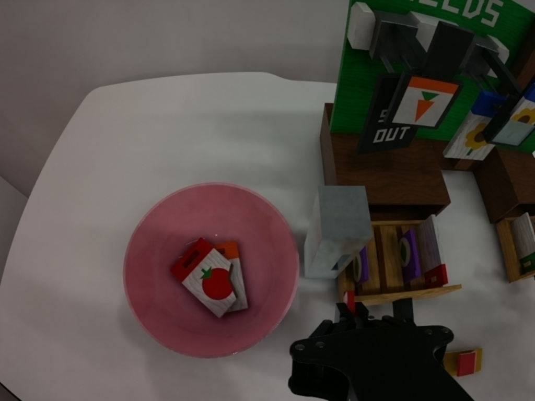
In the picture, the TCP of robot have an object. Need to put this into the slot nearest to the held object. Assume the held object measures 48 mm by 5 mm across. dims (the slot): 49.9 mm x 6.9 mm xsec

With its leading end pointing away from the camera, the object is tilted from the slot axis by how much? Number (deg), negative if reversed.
-1.4

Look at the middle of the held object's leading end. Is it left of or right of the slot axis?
Right

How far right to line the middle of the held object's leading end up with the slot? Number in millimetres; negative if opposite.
-4.9

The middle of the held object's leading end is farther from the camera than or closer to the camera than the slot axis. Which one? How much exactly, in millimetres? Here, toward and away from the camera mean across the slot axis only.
Can't tell exactly from this view: somewhere between 5.0 mm closer and 9.0 mm farther. A closer look or another angle would help.

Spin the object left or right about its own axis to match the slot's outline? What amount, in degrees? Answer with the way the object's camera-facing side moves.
9.5° right

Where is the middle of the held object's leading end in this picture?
[348, 294]

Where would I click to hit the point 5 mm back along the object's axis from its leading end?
[348, 300]

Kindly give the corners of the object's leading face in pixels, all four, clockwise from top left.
[347, 290], [354, 290], [348, 297], [343, 297]

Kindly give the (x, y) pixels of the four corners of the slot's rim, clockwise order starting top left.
[342, 254], [351, 254], [338, 270], [330, 270]

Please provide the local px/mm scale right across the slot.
1.2

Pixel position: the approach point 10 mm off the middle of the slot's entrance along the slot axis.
[340, 275]

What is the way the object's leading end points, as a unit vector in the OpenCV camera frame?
[0.03, -0.89, 0.45]

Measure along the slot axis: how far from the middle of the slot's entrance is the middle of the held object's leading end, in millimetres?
26.0 mm

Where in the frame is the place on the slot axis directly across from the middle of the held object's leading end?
[341, 294]

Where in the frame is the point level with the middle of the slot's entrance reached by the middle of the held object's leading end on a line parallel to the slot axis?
[345, 262]

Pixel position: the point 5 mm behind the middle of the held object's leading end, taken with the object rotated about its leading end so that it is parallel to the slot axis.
[348, 300]

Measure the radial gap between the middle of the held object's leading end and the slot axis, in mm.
4.9
